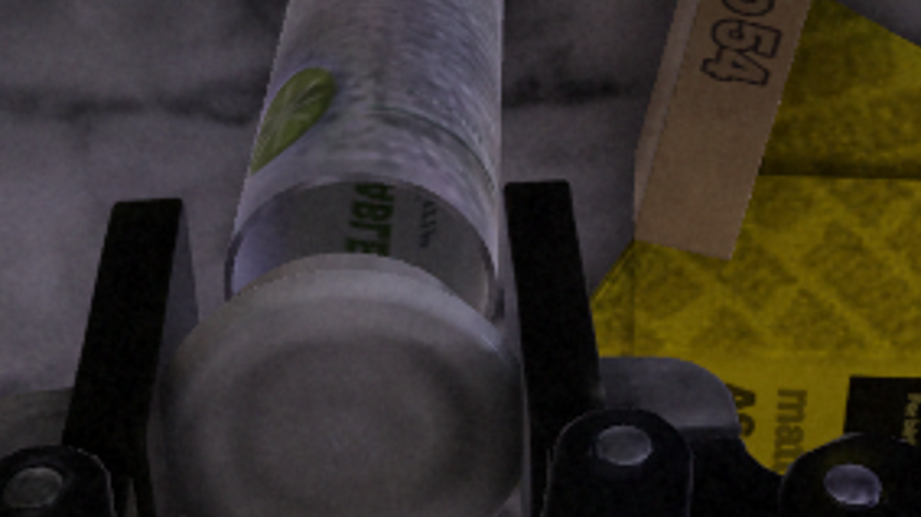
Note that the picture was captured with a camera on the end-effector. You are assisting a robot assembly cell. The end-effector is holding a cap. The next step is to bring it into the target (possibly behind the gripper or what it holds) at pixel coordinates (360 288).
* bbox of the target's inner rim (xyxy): [232, 180, 488, 390]
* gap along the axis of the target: 22.9 mm
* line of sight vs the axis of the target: 36.0 degrees
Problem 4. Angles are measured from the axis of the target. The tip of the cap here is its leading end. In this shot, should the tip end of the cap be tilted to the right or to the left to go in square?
It should be tilted to the right.
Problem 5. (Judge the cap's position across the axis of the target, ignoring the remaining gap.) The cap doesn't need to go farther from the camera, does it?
Yes, it does.
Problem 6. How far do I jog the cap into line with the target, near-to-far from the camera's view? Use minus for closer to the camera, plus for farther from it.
+6.9 mm
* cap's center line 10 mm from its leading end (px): (343,436)
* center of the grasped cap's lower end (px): (345,368)
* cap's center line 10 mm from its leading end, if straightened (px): (335,436)
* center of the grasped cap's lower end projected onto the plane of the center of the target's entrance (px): (363,235)
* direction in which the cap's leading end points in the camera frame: [-0.09, -0.46, 0.88]
